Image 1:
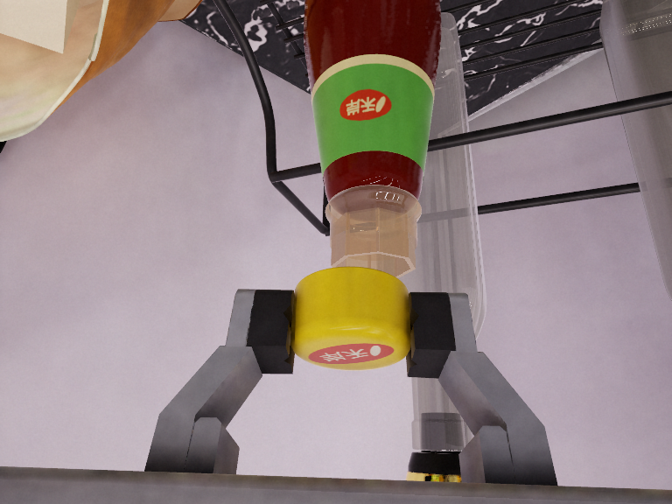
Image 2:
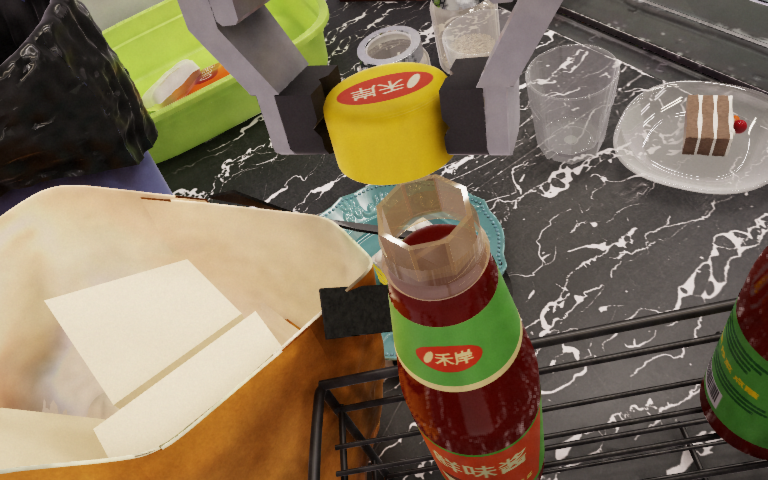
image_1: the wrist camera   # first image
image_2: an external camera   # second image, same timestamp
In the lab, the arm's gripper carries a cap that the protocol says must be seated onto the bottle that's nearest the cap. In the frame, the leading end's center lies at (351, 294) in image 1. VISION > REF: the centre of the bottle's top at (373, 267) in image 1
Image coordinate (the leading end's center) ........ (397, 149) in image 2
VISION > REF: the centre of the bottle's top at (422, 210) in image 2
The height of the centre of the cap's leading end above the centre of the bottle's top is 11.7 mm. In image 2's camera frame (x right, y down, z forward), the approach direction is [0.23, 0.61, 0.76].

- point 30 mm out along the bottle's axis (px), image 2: (397, 119)

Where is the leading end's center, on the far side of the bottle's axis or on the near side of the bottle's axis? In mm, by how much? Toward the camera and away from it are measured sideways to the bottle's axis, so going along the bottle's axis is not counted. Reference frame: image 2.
far side, 11.8 mm

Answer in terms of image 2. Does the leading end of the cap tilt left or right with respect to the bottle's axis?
left

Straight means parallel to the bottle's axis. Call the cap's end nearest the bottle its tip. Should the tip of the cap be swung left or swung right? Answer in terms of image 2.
It should be swung right.

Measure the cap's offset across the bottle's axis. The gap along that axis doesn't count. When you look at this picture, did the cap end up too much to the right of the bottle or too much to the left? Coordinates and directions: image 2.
left
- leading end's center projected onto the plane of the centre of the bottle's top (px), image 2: (406, 181)
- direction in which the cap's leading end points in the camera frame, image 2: [0.19, 0.75, 0.64]
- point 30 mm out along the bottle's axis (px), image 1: (374, 368)
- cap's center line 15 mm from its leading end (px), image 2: (386, 95)
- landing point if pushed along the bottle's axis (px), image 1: (351, 255)

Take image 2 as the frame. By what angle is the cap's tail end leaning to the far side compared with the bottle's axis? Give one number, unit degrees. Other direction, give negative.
10

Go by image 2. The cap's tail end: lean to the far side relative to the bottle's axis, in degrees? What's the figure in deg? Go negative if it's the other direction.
10
